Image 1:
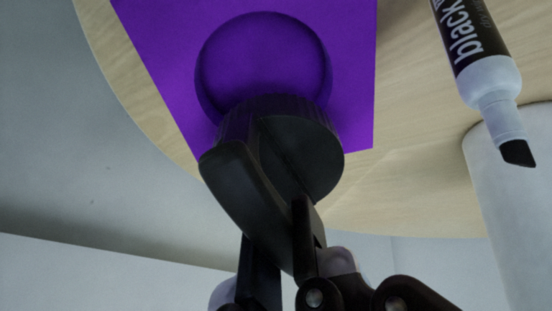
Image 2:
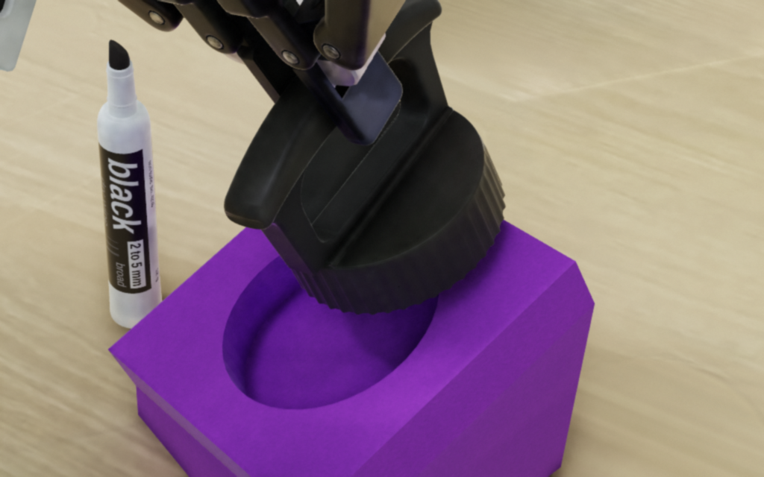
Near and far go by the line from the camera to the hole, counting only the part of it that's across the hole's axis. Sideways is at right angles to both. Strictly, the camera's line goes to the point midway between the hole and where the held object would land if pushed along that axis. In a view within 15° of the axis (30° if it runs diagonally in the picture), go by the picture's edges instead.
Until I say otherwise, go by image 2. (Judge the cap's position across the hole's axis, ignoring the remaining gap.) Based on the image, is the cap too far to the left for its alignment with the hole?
No

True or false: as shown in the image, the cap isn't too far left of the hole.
True

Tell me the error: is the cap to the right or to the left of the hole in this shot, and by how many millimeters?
To the right, 31 millimeters

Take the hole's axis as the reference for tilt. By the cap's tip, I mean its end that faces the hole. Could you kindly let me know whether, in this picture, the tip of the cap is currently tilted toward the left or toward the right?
The tip is tilted toward the left.

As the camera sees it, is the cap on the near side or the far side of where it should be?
the far side

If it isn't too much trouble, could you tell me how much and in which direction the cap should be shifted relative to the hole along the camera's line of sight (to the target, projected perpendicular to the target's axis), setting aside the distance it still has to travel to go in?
8 mm toward the camera
